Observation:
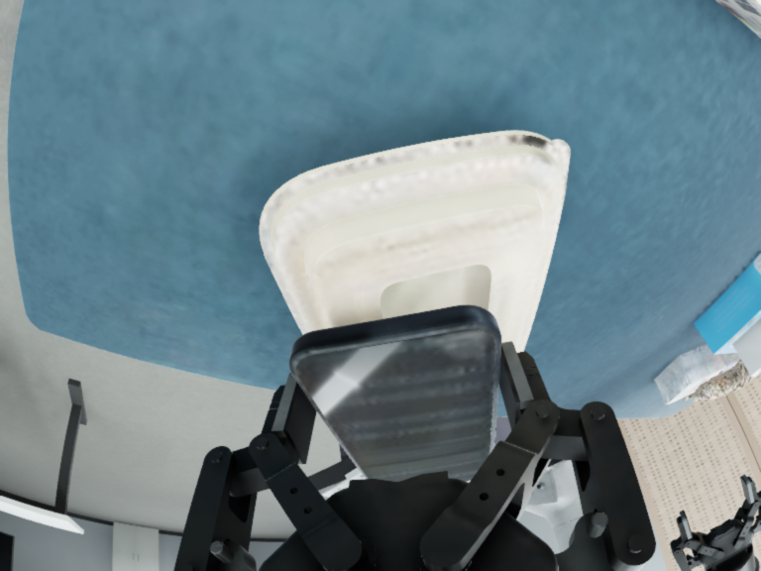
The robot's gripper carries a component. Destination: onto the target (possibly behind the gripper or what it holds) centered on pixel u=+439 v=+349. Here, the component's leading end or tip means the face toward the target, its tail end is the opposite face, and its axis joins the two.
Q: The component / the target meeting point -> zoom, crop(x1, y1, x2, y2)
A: crop(220, 70, 660, 510)
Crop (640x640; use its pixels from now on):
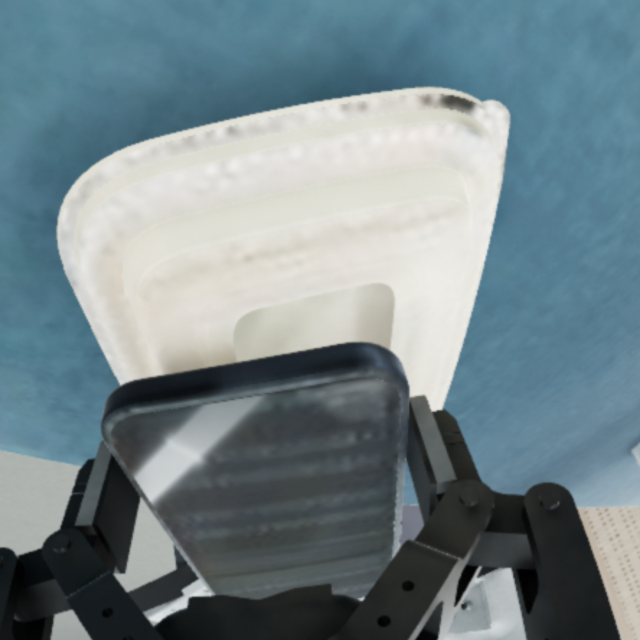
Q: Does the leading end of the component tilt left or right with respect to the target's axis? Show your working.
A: Leading end at [285, 513]
10 mm back along its center line: [287, 537]
If it were straight, that would be at [291, 537]
The difference has a component of 3.1 px left
At about 2.75 px/mm, that's 3.1 / 2.75 = 1.1 mm
Its tail end leans asin(1.1 / 10) = 6° that way, so its leading end points right
Final answer: Right
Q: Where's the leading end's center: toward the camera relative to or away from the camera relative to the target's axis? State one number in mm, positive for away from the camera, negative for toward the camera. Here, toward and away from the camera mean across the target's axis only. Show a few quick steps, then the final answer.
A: Leading end at [285, 513], target at [319, 406]
Gap along the axis ≈ 23.9 mm
Pushed straight on, it lands at [272, 458]
Its miss has a component of 38.0 px away from the camera
Scale that way ≈ 1.26 px/mm
Offset = 38.0 / 1.26 = 30.2 mm
Final answer: +30.2
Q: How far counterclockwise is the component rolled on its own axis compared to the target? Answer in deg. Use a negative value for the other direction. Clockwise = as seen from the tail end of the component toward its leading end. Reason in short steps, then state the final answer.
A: Across its leading end, its midline runs from [176, 525] to [396, 495]
Matched to the target, that would run from [175, 523] to [396, 498]
So it's rolled about 3° counterclockwise
Final answer: +3
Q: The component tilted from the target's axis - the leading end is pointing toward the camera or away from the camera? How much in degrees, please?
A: Away, 8°
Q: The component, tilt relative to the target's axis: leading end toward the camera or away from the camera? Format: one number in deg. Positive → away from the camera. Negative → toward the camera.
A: +8
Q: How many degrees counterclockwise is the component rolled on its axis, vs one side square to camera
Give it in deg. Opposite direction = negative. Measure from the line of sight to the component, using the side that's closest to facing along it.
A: +5
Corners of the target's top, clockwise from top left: [131, 281], [474, 208], [411, 466], [228, 510]
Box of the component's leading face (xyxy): [87, 329, 403, 597]
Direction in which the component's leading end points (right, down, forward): [-0.02, -0.66, 0.75]
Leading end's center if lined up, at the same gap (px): [336, 466]
